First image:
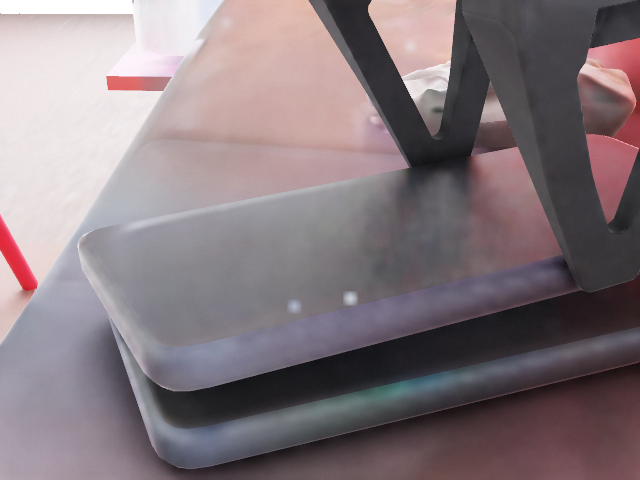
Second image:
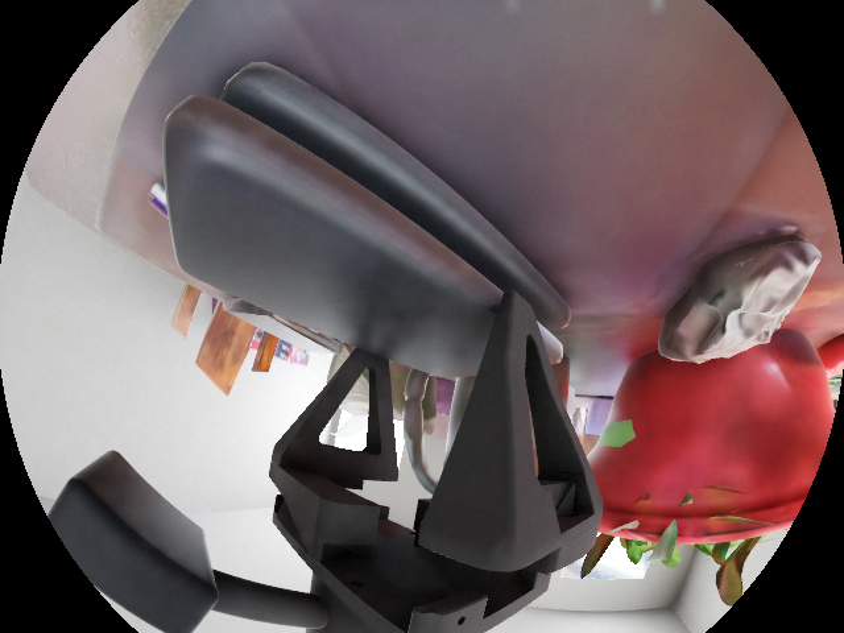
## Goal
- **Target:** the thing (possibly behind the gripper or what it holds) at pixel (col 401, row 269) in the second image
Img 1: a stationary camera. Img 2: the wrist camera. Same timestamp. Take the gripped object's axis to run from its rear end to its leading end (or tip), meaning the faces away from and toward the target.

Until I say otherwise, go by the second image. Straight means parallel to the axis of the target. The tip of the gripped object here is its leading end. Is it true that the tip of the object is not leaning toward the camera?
Yes
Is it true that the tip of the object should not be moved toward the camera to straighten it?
No
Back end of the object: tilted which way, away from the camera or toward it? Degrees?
Toward the camera, 7°
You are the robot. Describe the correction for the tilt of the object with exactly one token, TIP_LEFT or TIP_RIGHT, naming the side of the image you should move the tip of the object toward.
TIP_RIGHT
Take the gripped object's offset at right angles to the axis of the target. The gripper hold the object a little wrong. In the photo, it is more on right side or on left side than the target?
Left side
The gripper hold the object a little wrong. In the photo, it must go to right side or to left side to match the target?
Right side
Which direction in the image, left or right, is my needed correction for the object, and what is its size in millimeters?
Right, 6.8 mm
